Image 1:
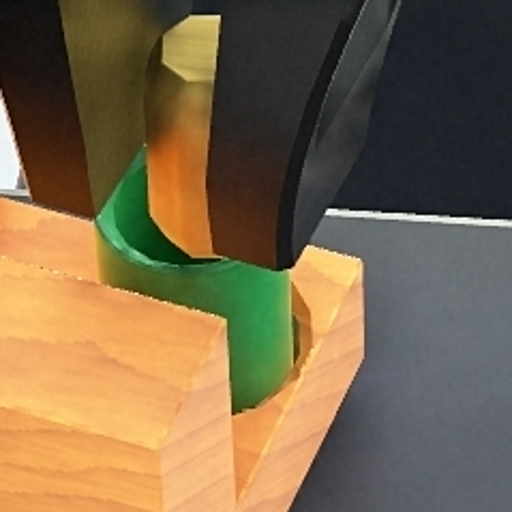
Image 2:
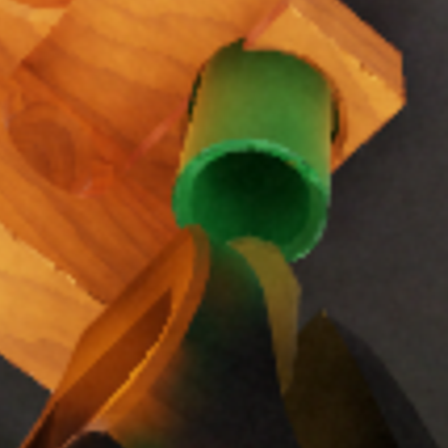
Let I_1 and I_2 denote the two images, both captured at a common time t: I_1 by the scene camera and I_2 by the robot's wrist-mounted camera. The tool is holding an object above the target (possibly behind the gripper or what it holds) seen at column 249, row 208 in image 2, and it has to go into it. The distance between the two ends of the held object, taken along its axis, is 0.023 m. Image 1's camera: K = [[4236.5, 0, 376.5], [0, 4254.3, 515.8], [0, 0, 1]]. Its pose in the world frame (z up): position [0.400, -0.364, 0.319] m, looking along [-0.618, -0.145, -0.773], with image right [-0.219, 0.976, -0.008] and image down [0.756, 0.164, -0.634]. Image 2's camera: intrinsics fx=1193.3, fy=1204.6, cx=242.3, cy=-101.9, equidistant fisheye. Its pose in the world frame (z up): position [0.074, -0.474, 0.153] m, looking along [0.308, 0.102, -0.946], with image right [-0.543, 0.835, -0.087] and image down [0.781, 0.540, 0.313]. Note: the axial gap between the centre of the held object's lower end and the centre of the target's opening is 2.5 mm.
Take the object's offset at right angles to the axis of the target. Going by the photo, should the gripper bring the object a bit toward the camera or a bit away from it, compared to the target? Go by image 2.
A bit toward the camera, 6 mm.

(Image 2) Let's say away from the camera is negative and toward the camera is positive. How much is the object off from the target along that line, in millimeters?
-6 mm

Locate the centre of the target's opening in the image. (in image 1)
(189, 200)

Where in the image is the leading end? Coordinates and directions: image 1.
(213, 225)

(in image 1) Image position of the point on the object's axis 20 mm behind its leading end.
(207, 72)

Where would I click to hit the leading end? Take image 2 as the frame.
(249, 264)

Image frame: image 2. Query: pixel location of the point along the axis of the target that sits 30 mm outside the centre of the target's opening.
(222, 381)

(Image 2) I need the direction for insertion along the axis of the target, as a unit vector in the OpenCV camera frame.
[0.09, -0.31, 0.95]

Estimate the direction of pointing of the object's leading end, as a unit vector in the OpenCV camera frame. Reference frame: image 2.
[0.08, -0.35, 0.93]

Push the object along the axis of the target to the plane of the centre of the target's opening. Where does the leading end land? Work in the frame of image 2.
(251, 252)

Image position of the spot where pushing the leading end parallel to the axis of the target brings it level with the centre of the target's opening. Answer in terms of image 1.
(214, 245)

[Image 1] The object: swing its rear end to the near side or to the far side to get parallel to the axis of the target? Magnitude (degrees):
Far side, 2 degrees

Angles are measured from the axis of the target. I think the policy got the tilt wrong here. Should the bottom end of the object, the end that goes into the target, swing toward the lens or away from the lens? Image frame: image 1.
toward
